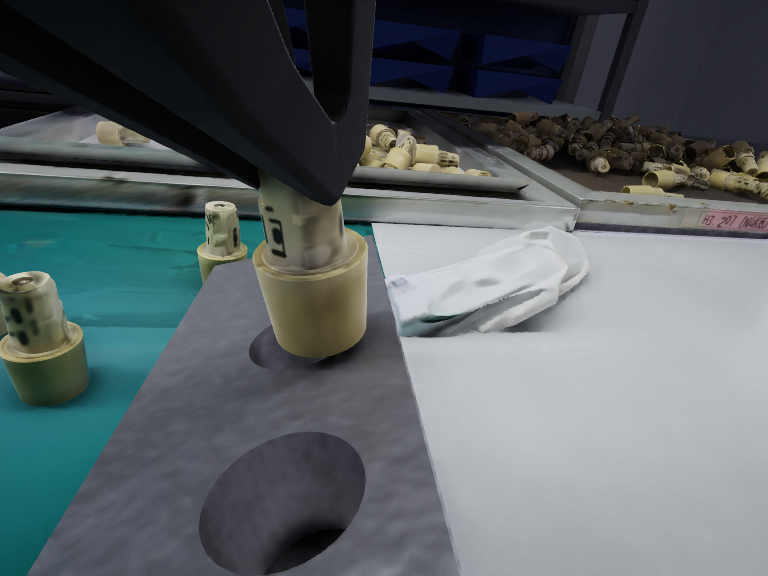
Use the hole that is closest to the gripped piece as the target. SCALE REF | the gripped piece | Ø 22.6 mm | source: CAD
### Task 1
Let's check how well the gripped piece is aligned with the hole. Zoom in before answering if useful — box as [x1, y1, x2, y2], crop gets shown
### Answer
[190, 120, 480, 410]
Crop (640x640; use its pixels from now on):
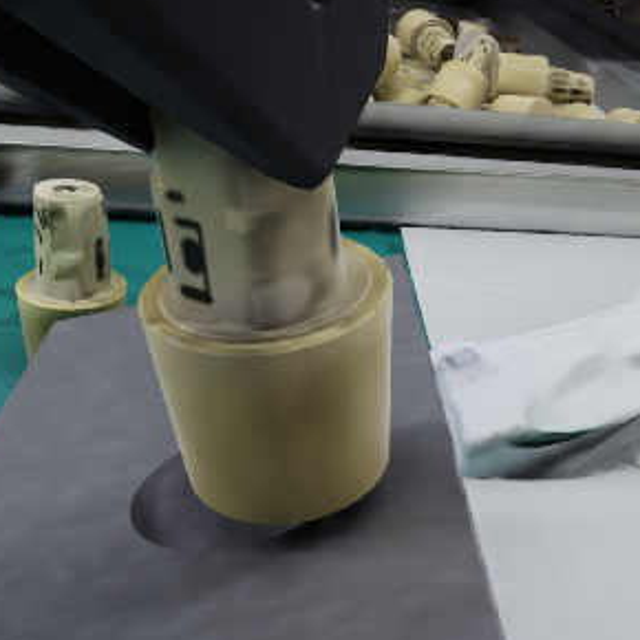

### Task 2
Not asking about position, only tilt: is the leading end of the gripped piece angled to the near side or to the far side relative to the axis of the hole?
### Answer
Far side

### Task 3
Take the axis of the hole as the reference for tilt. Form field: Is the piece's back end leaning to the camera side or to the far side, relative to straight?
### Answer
The back end leans 9° to the camera side.

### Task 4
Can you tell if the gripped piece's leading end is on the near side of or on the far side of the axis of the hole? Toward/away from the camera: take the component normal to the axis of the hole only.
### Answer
Near side

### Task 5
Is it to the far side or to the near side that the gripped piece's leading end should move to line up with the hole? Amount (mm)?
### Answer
6 mm to the far side

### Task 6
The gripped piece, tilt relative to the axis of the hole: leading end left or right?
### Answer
Left

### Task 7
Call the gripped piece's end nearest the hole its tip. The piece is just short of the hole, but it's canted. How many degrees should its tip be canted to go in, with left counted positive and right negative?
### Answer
-5°
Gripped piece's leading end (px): [289, 458]
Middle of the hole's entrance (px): [245, 479]
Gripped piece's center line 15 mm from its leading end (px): [272, 328]
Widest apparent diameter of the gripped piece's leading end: 203 px
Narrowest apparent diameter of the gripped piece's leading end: 125 px
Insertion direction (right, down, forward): [0.17, 0.89, 0.43]
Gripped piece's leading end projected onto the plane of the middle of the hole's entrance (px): [299, 493]
